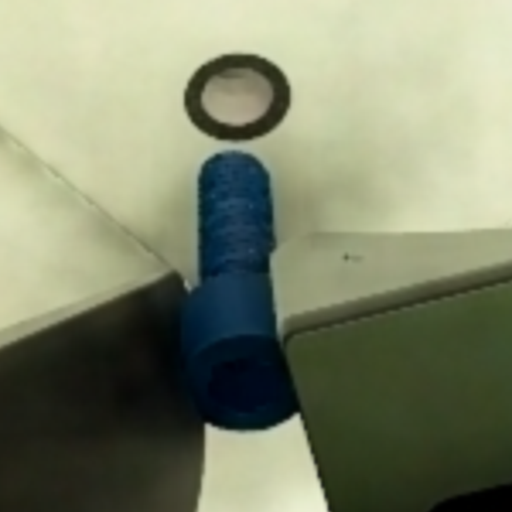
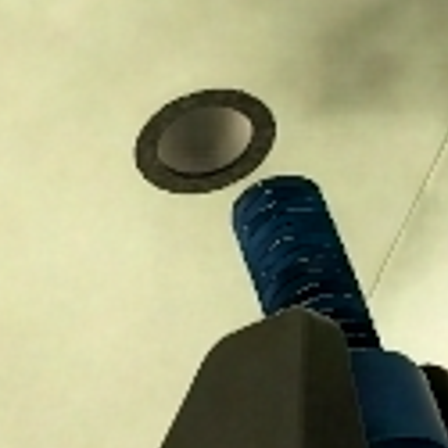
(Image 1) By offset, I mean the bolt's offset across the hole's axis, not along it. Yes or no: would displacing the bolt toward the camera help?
Yes
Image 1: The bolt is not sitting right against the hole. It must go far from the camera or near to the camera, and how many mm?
Near to the camera, by 3.8 mm.
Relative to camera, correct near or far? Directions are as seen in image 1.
Near
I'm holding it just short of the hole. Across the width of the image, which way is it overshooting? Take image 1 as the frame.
To the left.
